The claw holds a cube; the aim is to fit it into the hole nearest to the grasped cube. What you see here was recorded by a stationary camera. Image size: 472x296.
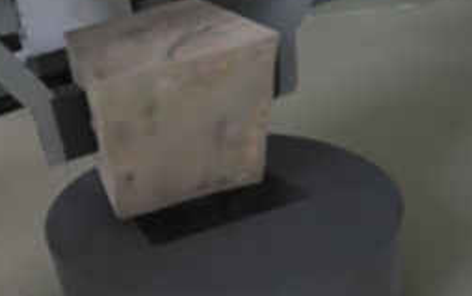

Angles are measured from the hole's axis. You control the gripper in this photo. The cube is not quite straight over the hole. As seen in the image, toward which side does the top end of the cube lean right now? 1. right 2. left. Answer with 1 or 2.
1

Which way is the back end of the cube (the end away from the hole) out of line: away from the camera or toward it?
Toward it

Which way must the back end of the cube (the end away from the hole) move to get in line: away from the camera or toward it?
Away from the camera

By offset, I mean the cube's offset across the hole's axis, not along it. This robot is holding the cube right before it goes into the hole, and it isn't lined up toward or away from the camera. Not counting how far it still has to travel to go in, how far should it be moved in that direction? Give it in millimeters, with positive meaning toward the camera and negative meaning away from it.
+3.4 mm

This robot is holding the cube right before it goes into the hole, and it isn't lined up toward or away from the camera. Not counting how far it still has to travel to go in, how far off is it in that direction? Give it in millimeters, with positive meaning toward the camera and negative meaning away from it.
-3.4 mm

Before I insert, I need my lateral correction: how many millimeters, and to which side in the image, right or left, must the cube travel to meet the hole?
7.7 mm, right

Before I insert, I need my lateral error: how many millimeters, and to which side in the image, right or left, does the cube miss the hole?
7.7 mm, left

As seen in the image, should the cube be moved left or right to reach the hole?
Right

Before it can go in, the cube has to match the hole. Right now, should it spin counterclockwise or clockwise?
counterclockwise
